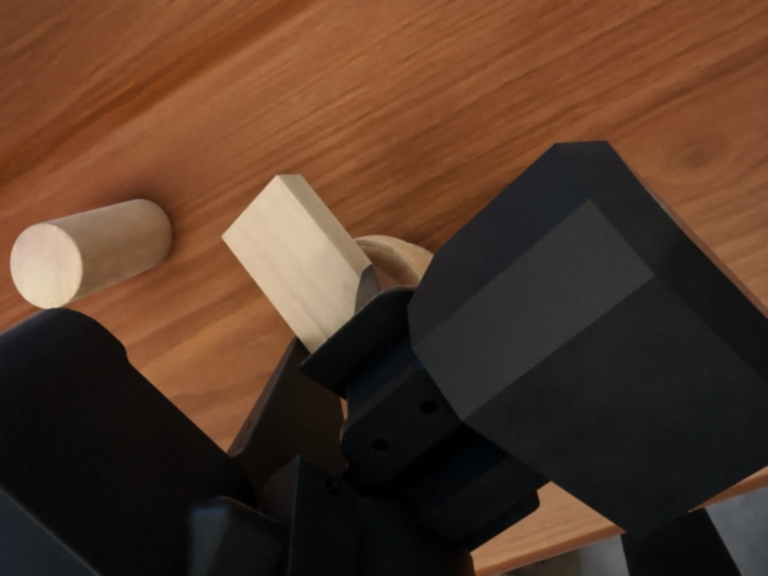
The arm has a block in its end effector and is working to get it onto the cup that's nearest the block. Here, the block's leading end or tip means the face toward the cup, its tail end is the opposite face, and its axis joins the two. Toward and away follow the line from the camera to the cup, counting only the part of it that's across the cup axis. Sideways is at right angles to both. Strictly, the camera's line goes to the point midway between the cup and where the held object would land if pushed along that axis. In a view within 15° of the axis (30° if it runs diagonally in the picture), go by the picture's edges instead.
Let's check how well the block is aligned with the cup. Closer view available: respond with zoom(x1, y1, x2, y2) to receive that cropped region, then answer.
zoom(150, 80, 560, 490)
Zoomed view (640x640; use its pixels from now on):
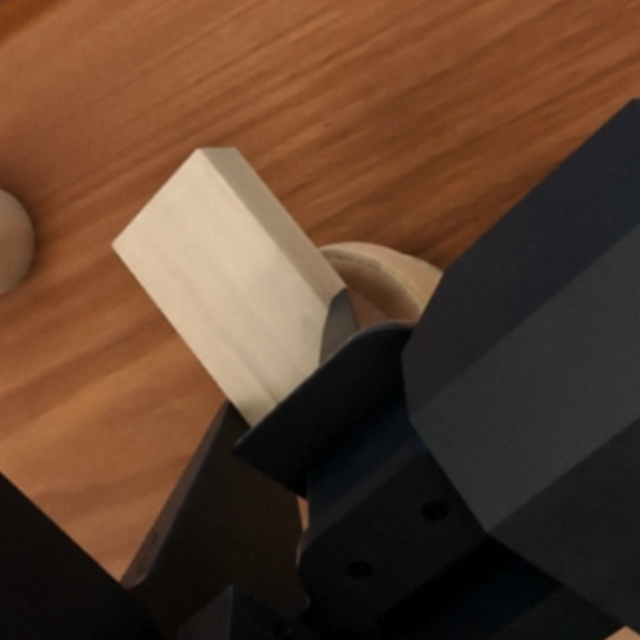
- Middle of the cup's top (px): (332, 359)
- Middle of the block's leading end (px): (323, 360)
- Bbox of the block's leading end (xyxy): [150, 145, 517, 575]
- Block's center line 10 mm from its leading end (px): (301, 369)
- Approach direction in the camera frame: [0.25, -0.09, 0.96]
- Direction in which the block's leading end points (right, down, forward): [0.40, -0.15, 0.90]
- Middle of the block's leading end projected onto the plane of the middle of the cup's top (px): (332, 356)

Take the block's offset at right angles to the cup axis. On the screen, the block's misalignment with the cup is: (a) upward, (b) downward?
(a) upward

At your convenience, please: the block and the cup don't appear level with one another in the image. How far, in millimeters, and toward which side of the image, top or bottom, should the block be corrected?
Toward the bottom, 0.6 mm

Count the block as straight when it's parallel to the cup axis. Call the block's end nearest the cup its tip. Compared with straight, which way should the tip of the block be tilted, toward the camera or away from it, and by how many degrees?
Away from the camera, 9.9°
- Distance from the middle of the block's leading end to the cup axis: 0.7 mm
